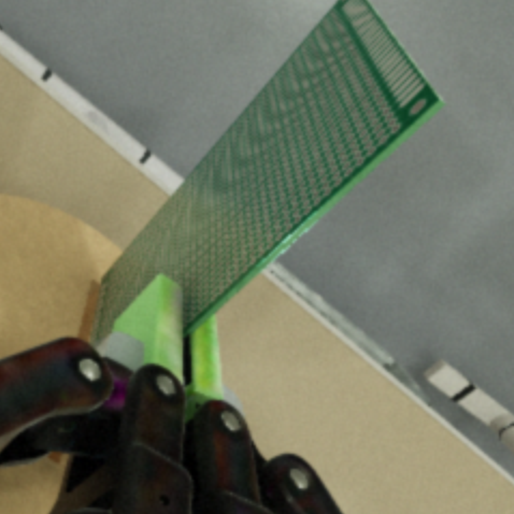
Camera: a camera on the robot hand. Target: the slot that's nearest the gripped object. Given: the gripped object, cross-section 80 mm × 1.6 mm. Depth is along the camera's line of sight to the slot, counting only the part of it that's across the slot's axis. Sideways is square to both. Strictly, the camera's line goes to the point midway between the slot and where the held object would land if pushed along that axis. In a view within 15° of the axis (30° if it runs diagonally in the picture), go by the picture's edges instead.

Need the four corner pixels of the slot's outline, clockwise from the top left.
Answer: (92, 278), (101, 285), (59, 464), (47, 457)

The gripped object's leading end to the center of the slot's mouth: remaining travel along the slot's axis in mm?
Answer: 5.3 mm

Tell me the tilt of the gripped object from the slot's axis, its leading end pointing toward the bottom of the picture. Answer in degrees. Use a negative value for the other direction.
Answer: 8

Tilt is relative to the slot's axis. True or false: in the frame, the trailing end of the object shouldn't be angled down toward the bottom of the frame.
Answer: False

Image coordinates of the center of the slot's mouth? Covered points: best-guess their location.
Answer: (78, 359)

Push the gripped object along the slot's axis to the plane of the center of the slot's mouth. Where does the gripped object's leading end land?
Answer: (80, 354)

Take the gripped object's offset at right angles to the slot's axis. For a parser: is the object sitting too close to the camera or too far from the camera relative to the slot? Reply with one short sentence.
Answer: It is too far from the camera.

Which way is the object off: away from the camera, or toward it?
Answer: away

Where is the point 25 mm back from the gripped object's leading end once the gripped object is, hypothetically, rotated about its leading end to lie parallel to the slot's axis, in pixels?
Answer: (138, 310)

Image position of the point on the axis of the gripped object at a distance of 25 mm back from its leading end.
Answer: (132, 302)

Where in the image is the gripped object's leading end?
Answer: (90, 347)

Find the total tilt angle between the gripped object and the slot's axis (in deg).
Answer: 8
